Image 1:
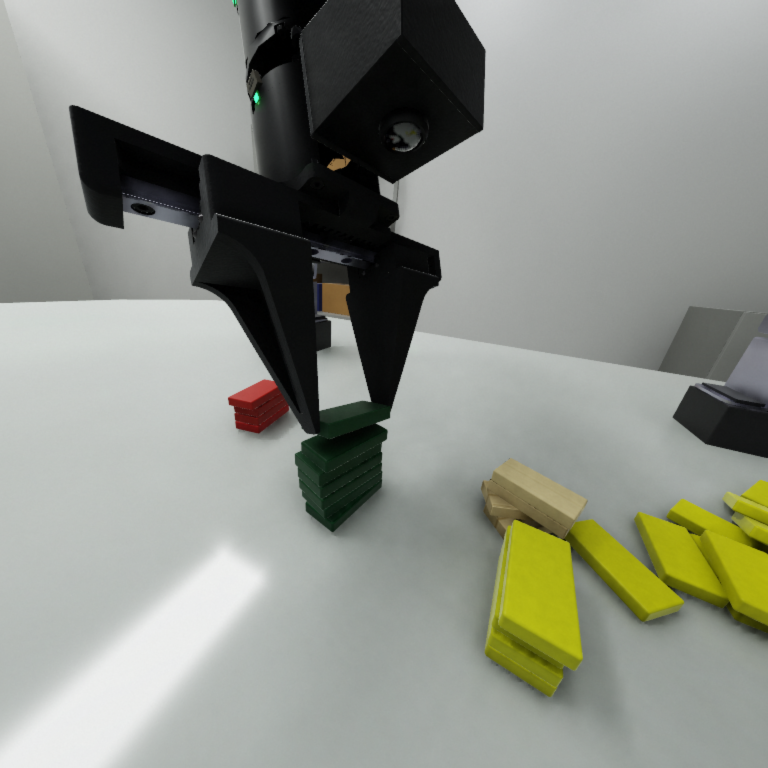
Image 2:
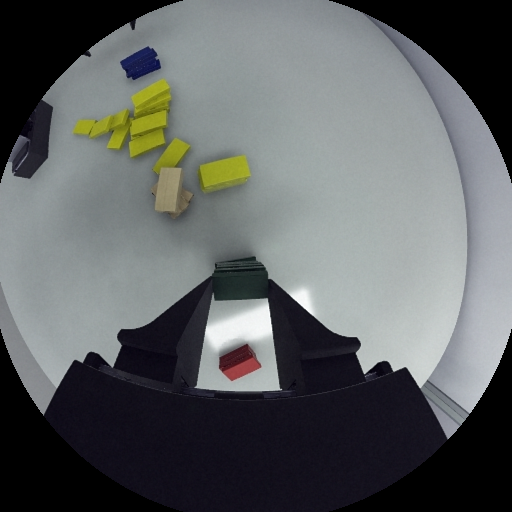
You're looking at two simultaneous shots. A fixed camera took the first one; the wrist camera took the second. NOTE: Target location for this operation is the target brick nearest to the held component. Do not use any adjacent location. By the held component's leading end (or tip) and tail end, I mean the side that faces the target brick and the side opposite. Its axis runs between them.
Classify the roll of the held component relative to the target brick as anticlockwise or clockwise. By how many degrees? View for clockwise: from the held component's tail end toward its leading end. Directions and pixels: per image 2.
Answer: Anticlockwise, 1°
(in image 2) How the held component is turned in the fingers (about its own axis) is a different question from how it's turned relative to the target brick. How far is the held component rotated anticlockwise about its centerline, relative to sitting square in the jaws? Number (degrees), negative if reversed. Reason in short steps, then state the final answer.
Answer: Across its leading end, its midline runs from [213, 284] to [267, 282]
Square in the fingers, that would run from [213, 282] to [267, 284]
So it's rolled about 6° anticlockwise
=> 6
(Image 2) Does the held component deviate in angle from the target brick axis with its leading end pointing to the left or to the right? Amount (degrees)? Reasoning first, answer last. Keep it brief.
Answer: Leading end at [240, 283]
10 mm back along its center line: [240, 290]
If it were straight, that would be at [241, 288]
The difference has a component of 2.0 px to the left
At about 1.37 px/mm, that's 2.0 / 1.37 = 1.5 mm
Its tail end leans asin(1.5 / 10) = 9° that way, so its leading end points to the right
=> Right, 9°
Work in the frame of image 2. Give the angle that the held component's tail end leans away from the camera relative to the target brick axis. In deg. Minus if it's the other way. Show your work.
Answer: Leading end at [240, 283]
10 mm back along its center line: [240, 290]
If it were straight, that would be at [241, 288]
The difference has a component of 2.3 px further from the camera
At about 1.28 px/mm, that's 2.3 / 1.28 = 1.8 mm
Its tail end leans asin(1.8 / 10) = 10° that way, so its leading end points nearer to the camera
=> 10
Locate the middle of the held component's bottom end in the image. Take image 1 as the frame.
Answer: [348, 423]
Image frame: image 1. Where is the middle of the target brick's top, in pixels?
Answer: [347, 435]
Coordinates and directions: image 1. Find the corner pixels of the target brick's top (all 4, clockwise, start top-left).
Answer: [299, 441], [362, 414], [389, 429], [326, 462]
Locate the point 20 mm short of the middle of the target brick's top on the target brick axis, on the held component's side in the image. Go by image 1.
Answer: [348, 400]
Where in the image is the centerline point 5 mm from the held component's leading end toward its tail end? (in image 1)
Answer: [348, 413]
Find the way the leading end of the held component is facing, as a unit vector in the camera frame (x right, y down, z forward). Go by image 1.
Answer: [0.00, 0.99, 0.16]
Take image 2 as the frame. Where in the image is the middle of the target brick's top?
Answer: [240, 281]
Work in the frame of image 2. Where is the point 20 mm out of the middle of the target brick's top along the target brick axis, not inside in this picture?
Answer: [242, 290]
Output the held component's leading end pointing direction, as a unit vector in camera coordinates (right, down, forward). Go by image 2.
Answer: [-0.06, -0.36, 0.93]
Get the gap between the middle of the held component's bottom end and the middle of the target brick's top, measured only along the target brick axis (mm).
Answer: 7.1 mm
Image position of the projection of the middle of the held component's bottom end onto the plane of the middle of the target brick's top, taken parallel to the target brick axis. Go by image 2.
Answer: [239, 281]
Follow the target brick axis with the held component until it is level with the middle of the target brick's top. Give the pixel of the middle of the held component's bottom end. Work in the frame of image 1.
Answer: [348, 435]
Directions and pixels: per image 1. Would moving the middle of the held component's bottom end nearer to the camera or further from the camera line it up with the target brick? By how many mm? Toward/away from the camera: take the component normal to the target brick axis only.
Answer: Further, 0.1 mm
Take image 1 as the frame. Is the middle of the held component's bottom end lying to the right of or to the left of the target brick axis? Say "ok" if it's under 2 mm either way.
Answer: ok
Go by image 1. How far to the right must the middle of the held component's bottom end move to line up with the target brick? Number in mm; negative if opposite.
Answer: -0.6
